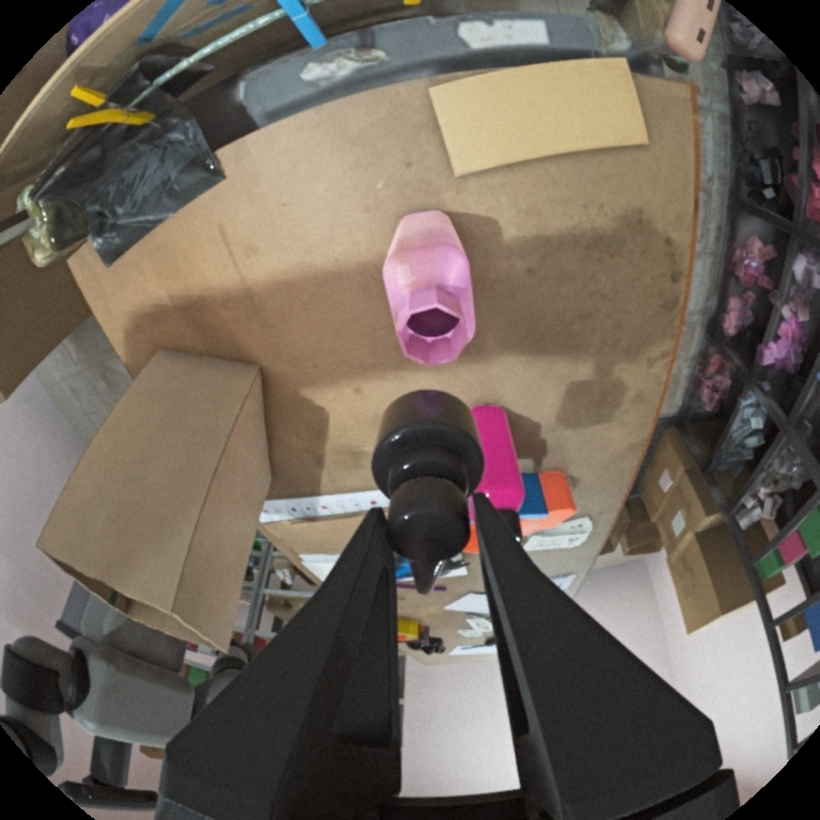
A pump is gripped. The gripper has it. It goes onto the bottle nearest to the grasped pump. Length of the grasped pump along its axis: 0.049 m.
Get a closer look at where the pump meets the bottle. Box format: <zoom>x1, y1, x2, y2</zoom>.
<zoom>230, 300, 650, 720</zoom>
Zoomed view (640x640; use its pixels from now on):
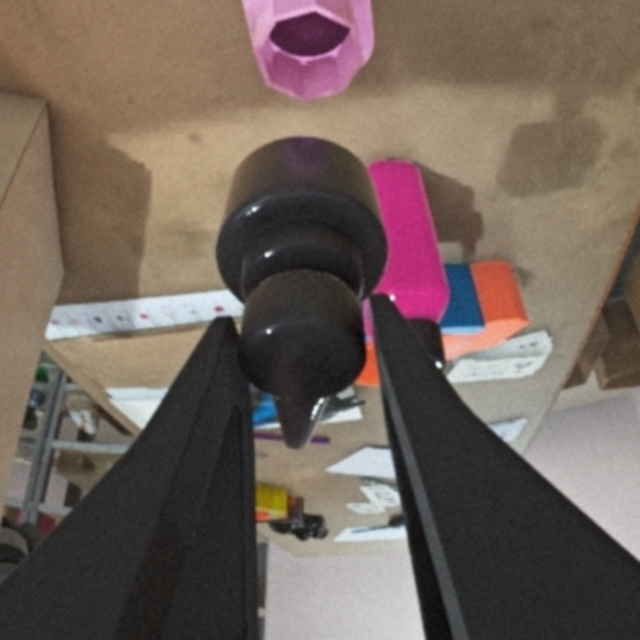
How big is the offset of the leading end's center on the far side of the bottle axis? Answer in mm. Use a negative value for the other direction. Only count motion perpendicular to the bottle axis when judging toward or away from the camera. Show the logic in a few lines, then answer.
Leading end at (301, 204), bottle at (309, 55)
Gap along the axis ≈ 37.0 mm
Pushed straight on, it lands at (300, 110)
Its miss has a component of 54.4 px away from the camera
Scale that way ≈ 3.04 px/mm
Offset = 54.4 / 3.04 = 17.9 mm
So: +17.9
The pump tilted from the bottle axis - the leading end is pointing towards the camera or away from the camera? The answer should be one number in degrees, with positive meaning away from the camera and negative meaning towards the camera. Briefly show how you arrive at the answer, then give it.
If it were straight, the pump would be seen about 46° from end-on
It's seen about 32° from end-on
Its rear end leans 46 - 32 = 14° towards the camera, so its leading end points away from the camera
So: +14
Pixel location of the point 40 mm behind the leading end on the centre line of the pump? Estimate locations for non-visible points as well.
(302, 326)
